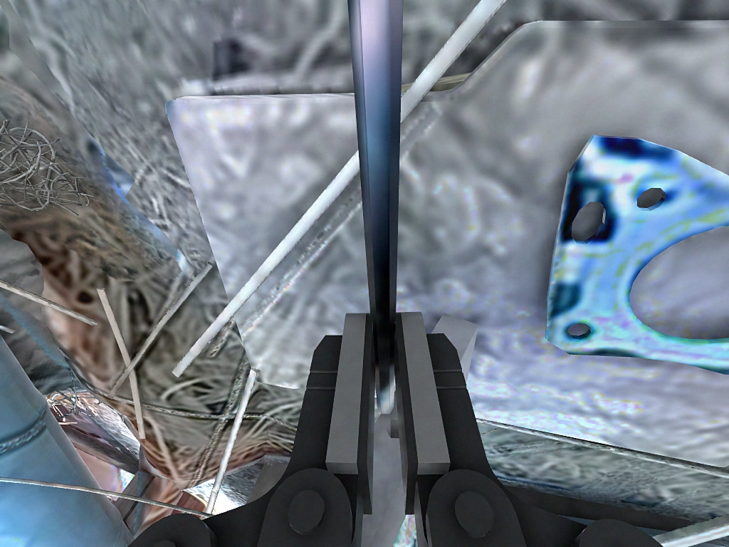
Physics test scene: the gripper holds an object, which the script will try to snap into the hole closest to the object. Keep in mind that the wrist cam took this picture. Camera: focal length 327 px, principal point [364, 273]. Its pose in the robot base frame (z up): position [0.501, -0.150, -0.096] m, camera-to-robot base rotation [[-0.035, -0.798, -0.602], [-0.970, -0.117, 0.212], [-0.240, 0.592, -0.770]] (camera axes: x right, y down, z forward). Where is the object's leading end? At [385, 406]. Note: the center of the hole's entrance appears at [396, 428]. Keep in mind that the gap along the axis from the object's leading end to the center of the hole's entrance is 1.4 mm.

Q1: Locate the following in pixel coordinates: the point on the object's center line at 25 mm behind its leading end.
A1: [384, 373]
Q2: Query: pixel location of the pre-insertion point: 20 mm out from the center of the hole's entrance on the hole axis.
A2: [395, 394]
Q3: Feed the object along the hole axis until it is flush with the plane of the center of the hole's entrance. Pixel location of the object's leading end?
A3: [385, 408]
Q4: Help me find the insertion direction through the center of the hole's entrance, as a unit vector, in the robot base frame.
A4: [-1.00, -0.03, 0.00]
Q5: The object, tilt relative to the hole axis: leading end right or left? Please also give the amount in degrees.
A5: Left, 0.6°
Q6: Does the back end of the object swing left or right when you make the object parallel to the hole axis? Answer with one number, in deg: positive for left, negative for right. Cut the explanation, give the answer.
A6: 0.6
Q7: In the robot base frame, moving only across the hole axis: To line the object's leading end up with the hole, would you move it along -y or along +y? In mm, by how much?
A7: -y, 4.9 mm
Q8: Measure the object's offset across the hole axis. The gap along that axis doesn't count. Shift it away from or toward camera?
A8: Toward
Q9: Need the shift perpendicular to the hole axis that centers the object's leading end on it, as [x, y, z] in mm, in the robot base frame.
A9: [0.1, -4.9, 6.4]
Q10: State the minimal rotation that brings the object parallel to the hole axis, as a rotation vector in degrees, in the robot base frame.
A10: [0, 10, 3]
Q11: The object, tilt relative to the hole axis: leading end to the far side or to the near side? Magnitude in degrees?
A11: Far side, 9.9°
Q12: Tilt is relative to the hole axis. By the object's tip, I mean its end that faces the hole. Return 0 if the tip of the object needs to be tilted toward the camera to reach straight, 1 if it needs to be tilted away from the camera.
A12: 0
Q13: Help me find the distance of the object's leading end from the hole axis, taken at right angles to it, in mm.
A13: 8.1 mm
